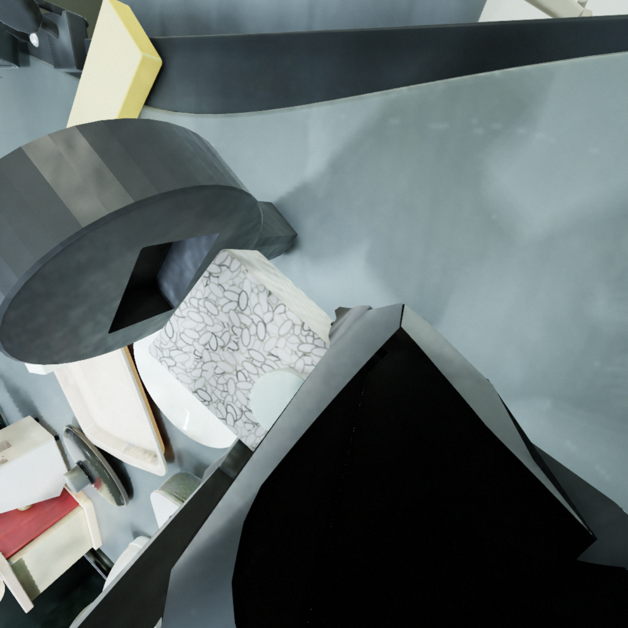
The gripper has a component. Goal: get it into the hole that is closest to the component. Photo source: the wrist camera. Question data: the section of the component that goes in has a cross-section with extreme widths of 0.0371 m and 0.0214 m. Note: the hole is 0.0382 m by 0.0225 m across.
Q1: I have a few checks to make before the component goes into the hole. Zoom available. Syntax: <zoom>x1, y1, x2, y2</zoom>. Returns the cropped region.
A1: <zoom>30, 120, 370, 460</zoom>
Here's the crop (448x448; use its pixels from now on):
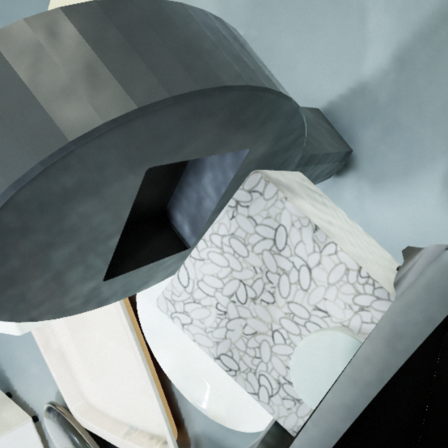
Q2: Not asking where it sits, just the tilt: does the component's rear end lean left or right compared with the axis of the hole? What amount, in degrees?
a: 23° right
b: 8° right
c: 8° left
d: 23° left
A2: b
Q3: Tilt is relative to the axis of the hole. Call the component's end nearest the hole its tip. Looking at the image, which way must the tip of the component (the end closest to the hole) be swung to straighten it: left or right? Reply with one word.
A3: right
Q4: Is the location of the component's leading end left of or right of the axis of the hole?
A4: Right
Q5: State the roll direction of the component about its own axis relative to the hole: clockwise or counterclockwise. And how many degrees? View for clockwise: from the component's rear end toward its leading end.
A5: Clockwise, 22°
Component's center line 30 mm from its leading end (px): (328, 325)
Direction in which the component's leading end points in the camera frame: [-0.73, -0.68, 0.03]
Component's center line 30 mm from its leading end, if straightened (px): (313, 339)
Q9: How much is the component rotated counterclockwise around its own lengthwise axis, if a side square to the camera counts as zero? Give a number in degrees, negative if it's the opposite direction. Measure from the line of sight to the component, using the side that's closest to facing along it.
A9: 27
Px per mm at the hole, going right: 5.0
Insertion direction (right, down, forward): [-0.63, -0.78, 0.06]
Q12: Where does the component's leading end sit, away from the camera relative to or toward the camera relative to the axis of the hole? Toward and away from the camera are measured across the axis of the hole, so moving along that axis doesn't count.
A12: Away
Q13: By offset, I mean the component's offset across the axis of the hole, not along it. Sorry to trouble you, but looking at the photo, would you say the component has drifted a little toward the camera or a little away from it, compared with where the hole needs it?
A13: away
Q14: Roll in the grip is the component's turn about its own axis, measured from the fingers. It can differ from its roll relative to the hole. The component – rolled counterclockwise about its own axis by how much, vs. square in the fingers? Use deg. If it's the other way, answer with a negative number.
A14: -6
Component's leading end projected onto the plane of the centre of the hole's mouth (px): (204, 201)
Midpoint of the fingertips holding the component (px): (366, 331)
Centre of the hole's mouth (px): (173, 217)
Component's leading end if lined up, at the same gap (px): (198, 249)
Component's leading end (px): (229, 232)
